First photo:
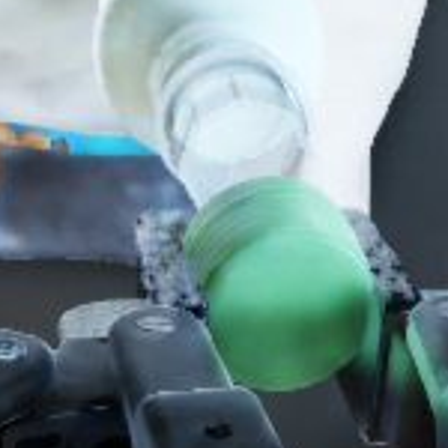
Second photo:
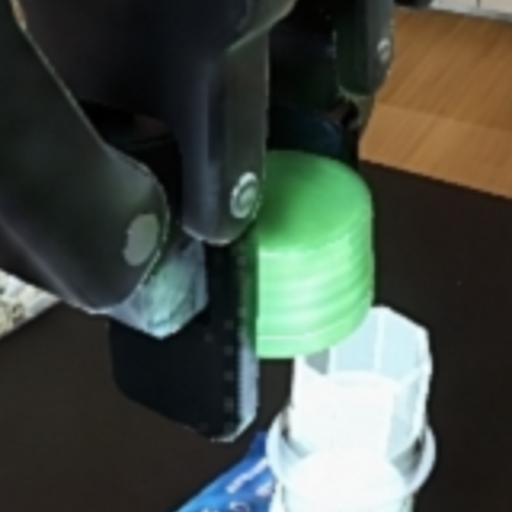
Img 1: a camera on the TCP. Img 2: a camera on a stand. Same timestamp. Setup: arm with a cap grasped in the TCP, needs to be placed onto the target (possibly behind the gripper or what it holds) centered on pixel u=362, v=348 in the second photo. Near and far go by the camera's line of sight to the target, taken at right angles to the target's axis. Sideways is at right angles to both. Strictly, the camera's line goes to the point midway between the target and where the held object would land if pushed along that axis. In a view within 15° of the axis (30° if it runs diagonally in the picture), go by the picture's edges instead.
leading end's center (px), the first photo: [266, 257]
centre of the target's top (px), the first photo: [247, 164]
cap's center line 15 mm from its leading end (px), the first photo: [285, 307]
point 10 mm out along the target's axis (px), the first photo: [255, 189]
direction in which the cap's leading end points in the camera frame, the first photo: [0.01, -0.40, 0.92]
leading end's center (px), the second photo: [282, 297]
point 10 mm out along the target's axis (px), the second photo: [368, 292]
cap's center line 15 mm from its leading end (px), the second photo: [278, 209]
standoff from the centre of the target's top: 6.2 mm
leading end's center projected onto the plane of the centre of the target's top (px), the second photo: [281, 331]
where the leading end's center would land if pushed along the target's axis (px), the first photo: [261, 240]
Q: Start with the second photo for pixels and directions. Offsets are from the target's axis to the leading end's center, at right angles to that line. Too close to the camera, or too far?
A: Too far.
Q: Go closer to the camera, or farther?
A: Closer.
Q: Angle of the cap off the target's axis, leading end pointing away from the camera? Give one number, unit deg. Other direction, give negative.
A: 2
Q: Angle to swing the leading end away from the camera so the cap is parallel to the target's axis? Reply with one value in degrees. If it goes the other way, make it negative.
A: -2
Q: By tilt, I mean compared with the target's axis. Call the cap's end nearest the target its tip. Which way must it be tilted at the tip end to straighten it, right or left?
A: left
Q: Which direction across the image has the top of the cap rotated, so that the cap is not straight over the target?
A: Left
